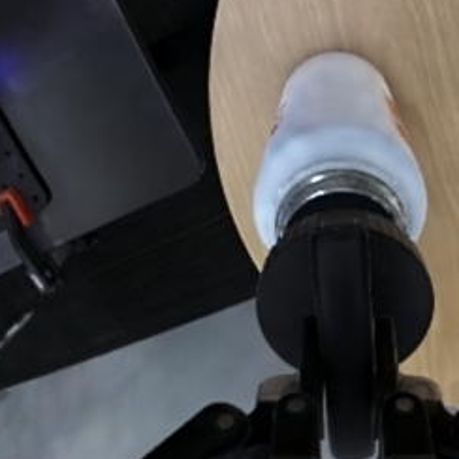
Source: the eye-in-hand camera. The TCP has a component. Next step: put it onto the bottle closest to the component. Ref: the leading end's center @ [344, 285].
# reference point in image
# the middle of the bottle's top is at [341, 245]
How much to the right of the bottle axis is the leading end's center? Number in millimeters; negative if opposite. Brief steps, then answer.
Leading end at [344, 285], bottle at [341, 245]
Gap along the axis ≈ 30.8 mm
Pushed straight on, it lands at [342, 246]
Its miss has a component of 1.1 px right
Scale that way ≈ 2.19 px/mm
Offset = 1.1 / 2.19 = 0.5 mm
Final answer: 0.5
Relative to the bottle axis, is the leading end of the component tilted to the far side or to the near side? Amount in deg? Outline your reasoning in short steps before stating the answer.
Leading end at [344, 285]
50 mm back along its center line: [346, 352]
If it were straight, that would be at [347, 370]
The difference has a component of 16.3 px to the near side
At about 2.17 px/mm, that's 16.3 / 2.17 = 7.5 mm
Its tail end leans asin(7.5 / 50) = 9° that way, so its leading end points to the far side
Final answer: 9° to the far side
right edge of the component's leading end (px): [426, 281]
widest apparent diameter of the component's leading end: 164 px
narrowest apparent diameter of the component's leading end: 146 px
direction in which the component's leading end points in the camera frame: [-0.01, -0.30, 0.95]
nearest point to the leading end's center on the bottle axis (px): [342, 283]
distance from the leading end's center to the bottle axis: 0.9 mm
